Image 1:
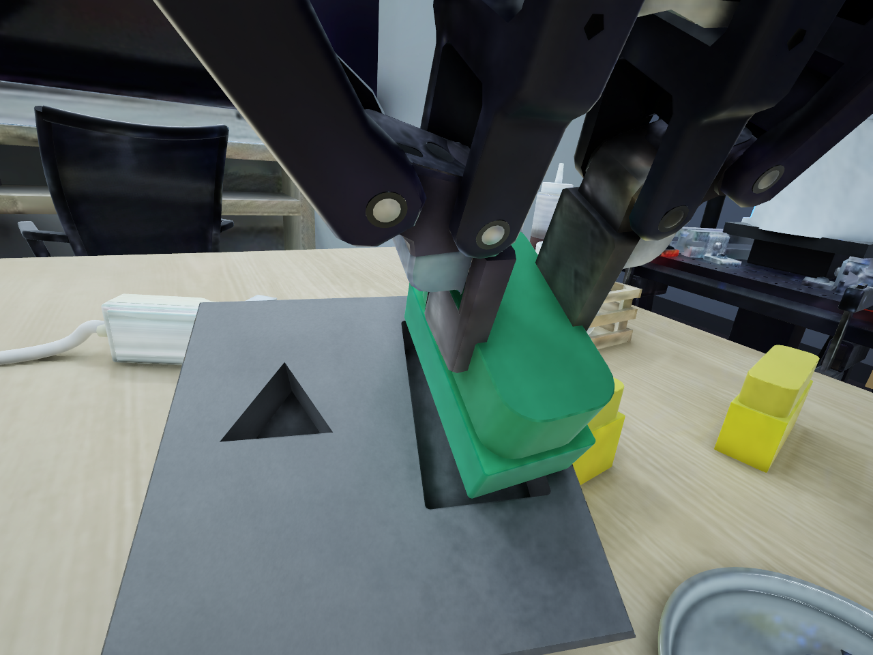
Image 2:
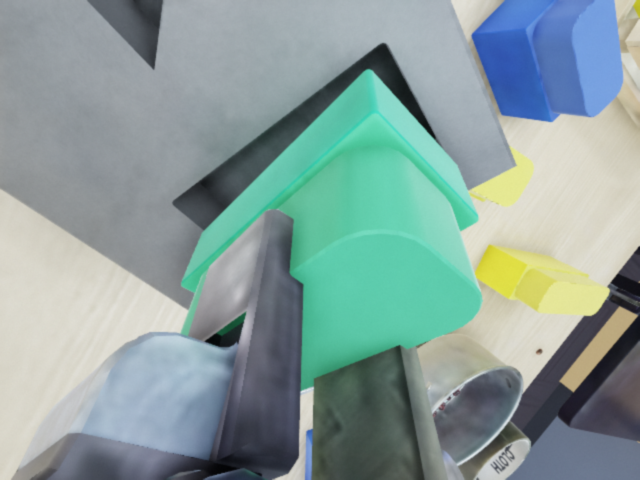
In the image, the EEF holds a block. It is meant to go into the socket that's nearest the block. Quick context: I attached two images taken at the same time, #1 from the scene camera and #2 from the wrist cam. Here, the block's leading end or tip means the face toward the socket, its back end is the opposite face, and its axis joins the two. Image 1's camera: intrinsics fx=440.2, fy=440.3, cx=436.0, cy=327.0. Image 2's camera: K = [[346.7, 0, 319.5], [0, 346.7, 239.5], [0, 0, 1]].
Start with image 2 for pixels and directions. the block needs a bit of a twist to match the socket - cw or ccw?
cw
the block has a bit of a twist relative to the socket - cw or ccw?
ccw
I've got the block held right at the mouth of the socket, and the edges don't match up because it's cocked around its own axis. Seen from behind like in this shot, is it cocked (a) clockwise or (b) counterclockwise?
b
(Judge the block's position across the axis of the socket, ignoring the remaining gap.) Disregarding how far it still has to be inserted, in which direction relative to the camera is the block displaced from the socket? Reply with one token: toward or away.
away
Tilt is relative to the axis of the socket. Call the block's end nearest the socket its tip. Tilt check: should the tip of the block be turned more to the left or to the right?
left
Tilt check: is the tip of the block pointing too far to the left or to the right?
right
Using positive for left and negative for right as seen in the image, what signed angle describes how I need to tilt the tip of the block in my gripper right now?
2°
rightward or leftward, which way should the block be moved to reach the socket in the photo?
leftward
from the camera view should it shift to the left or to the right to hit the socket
to the left
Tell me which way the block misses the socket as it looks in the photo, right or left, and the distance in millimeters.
Right, 3 millimeters
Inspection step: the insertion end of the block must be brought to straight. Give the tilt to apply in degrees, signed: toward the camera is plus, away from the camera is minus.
-5°
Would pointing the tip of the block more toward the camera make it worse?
Yes
